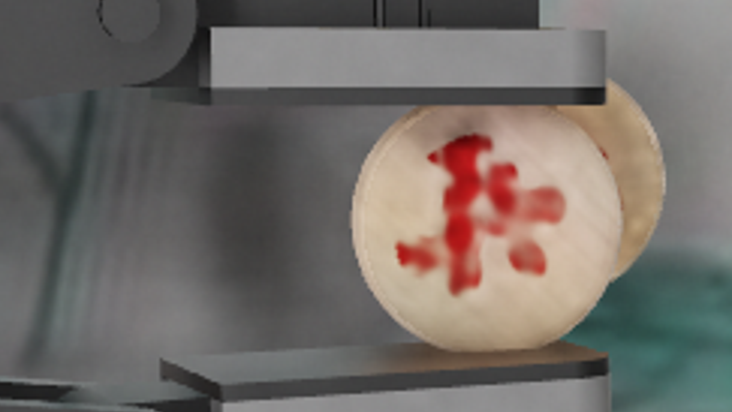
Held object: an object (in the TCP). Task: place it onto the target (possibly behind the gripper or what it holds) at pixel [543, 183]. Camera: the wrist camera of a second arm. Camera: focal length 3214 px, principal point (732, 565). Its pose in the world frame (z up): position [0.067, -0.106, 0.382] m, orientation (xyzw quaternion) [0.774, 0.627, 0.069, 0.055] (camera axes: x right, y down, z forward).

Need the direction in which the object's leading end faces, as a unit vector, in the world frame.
[-0.04, -0.15, -0.99]
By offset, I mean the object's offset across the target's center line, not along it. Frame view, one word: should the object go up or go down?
up
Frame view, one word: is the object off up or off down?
down
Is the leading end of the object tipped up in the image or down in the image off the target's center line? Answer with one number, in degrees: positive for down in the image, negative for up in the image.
0
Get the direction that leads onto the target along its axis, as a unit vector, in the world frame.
[0.00, 0.00, -1.00]
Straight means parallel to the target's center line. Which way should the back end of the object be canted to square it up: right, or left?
It should be canted left.
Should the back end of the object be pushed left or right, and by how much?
Left, 9°
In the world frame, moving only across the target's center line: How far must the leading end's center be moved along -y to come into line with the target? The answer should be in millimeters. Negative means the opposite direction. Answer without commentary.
-6
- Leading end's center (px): (480, 219)
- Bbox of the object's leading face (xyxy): [351, 89, 608, 347]
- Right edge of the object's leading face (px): (608, 218)
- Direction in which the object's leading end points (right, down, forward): [-0.19, -0.17, 0.97]
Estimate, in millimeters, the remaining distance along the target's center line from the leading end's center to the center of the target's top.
Unclear from nearly end-on: probably 0 to 34 mm. A look from the side would settle it.
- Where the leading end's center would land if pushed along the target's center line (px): (489, 204)
